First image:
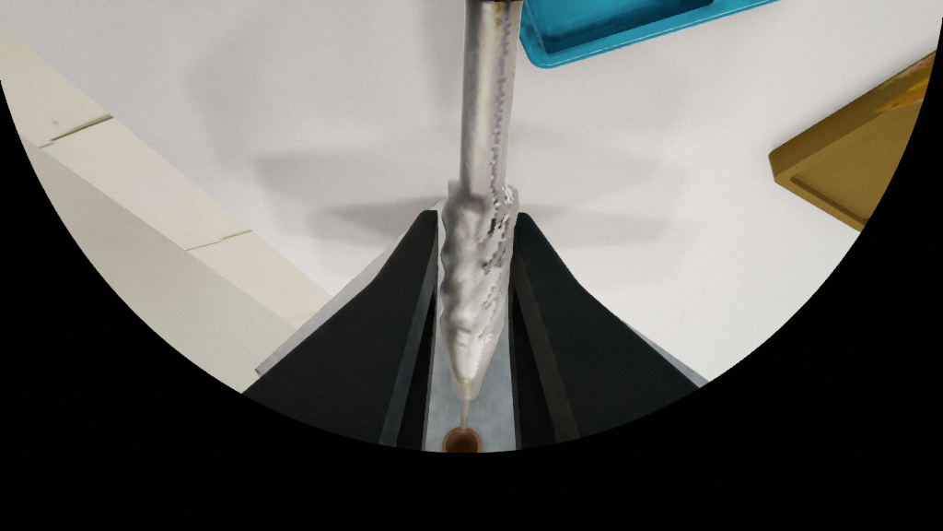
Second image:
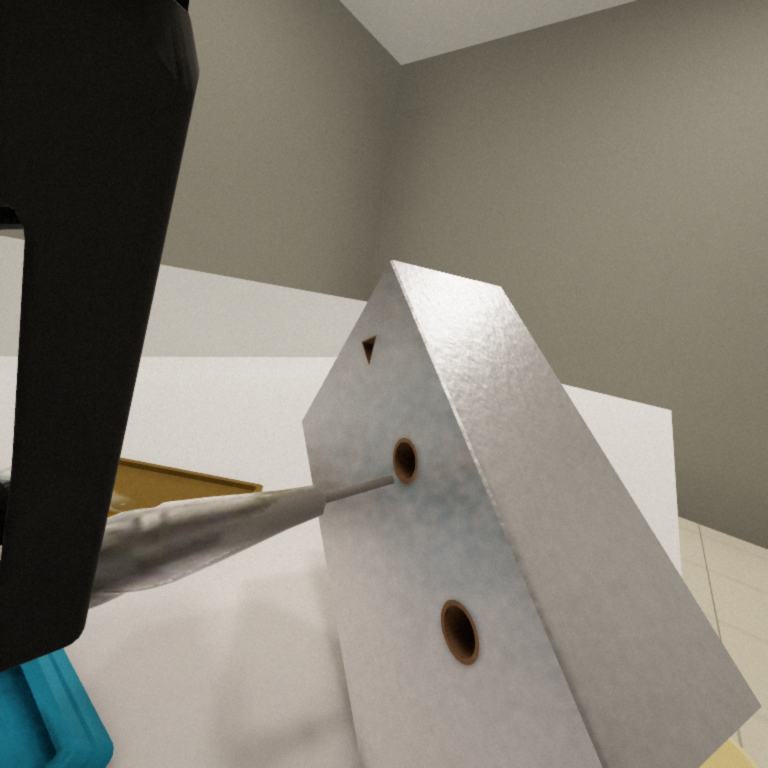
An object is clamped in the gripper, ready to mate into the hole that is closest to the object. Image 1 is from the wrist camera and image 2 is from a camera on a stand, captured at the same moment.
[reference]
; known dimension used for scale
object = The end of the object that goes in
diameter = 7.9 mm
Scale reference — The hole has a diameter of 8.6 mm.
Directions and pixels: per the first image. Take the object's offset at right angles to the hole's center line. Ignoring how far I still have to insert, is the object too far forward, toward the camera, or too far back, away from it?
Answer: It's too far back.

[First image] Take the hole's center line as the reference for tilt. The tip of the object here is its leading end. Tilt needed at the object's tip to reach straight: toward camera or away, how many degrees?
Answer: Away, 11°

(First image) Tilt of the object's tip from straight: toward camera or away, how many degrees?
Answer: Toward, 11°
